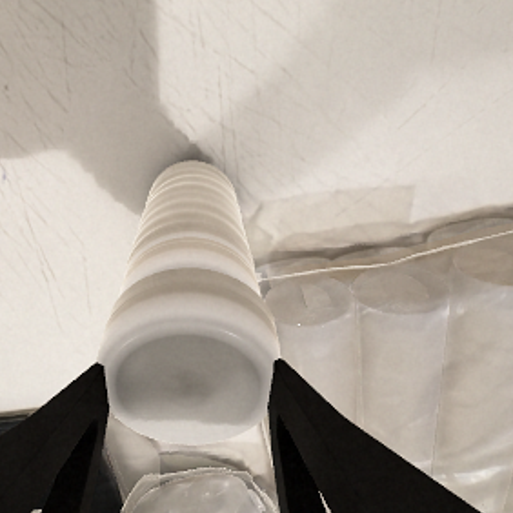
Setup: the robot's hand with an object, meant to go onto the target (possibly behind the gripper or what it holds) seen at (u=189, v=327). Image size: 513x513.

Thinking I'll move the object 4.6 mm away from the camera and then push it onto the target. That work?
No. Swing the object's back end 2 degrees towards the camera, pivoting on its leading end. Then make that move, and push it straight on.
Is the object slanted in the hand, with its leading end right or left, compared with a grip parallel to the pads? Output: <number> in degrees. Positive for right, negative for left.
0
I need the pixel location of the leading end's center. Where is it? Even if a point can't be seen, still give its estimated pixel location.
(191, 339)
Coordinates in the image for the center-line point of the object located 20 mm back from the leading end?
(188, 388)
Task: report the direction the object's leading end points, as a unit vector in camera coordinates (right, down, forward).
[0.02, -0.52, 0.85]
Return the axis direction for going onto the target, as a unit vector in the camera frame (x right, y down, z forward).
[0.00, -0.49, 0.87]
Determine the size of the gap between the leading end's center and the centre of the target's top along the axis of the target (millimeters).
12.3 mm
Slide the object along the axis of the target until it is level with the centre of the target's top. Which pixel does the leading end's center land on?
(191, 317)
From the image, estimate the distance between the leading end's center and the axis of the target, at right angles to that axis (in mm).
4.7 mm
